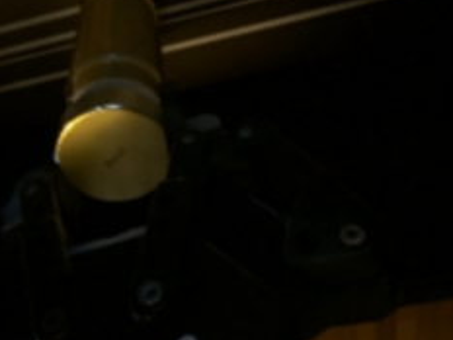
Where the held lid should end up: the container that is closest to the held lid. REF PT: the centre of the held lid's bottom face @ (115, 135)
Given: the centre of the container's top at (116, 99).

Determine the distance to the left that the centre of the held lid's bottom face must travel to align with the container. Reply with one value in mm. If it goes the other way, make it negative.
0
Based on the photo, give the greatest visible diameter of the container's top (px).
98
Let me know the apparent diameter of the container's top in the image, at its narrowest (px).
77
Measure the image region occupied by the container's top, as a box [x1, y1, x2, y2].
[67, 58, 164, 135]
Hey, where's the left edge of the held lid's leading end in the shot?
(58, 133)
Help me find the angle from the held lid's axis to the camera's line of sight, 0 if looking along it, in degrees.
37
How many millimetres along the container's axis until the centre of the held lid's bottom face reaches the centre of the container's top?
23 mm
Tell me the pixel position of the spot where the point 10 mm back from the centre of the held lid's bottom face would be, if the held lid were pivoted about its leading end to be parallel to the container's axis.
(115, 153)
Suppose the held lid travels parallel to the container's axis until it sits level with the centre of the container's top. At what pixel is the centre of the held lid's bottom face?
(116, 98)
